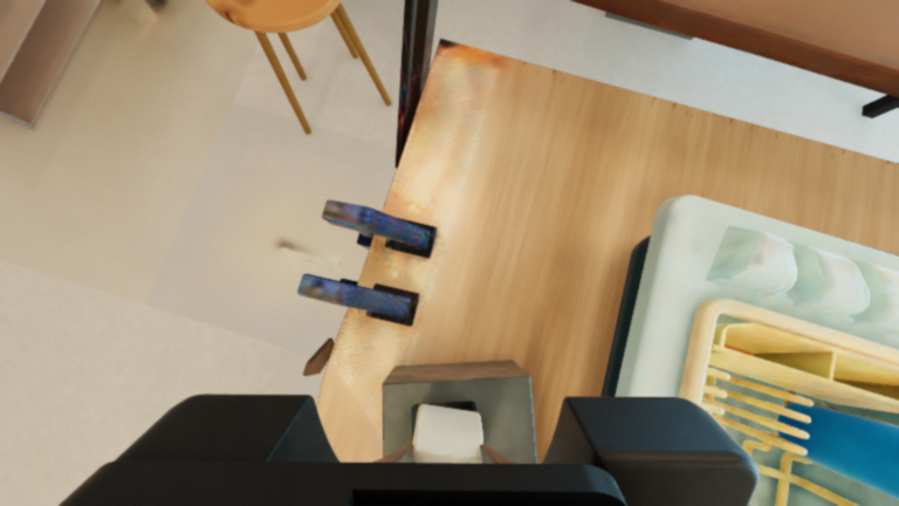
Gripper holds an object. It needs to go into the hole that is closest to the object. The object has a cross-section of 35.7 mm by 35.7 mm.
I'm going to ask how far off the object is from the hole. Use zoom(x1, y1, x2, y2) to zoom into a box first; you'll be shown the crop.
zoom(380, 366, 520, 506)
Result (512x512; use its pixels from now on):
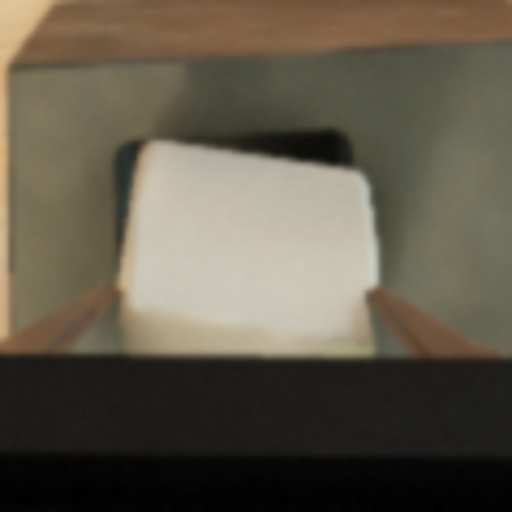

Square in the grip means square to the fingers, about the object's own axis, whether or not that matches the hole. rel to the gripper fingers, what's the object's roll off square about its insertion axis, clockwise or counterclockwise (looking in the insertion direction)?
clockwise

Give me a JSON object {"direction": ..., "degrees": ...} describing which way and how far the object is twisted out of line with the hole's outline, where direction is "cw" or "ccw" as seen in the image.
{"direction": "cw", "degrees": 11}

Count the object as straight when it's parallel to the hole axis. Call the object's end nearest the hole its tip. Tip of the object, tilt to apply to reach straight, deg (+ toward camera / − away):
4°

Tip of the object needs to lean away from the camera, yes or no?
No

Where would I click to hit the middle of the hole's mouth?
[237, 261]

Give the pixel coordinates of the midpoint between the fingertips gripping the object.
[233, 317]

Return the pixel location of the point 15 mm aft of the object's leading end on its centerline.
[237, 317]

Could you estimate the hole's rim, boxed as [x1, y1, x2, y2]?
[113, 128, 365, 398]

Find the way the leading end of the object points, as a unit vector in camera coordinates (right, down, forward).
[0.00, 0.21, 0.98]

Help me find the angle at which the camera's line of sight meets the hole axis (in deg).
22

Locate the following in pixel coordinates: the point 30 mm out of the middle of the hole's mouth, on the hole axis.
[238, 358]

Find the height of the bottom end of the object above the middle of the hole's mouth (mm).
4.3

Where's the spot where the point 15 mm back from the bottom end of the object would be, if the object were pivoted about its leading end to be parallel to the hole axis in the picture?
[239, 325]

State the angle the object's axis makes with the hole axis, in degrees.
4
